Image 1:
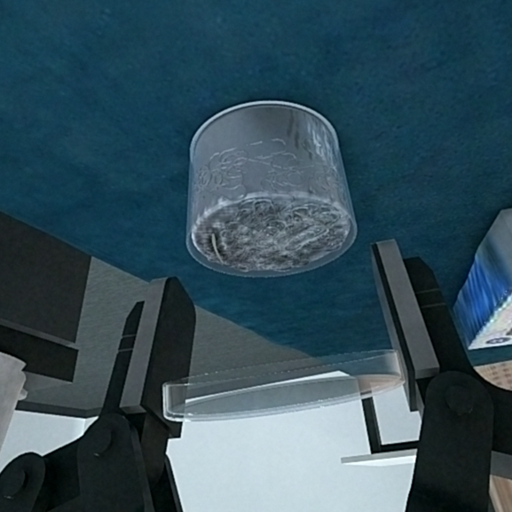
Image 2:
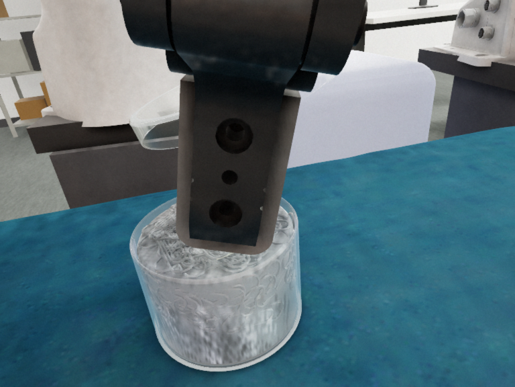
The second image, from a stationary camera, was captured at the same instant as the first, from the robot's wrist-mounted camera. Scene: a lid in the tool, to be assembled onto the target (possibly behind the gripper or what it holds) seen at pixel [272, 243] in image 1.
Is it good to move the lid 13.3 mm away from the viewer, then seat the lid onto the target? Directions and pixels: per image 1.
Not yet. Swing the lid's rear end 3° to the left and 15° toward the viewer, pivoting on its leading end. Then make that move, and push it straight on.
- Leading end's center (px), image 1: (281, 365)
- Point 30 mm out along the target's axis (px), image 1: (280, 333)
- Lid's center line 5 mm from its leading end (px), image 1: (284, 387)
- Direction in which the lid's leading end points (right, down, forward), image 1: [-0.13, -0.92, 0.37]
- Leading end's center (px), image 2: (238, 99)
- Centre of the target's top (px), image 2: (214, 222)
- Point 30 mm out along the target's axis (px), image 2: (200, 140)
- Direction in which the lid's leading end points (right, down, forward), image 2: [0.35, 0.83, 0.44]
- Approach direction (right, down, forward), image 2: [0.09, 0.88, 0.47]
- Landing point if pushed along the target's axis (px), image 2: (252, 223)
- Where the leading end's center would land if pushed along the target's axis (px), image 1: (269, 223)
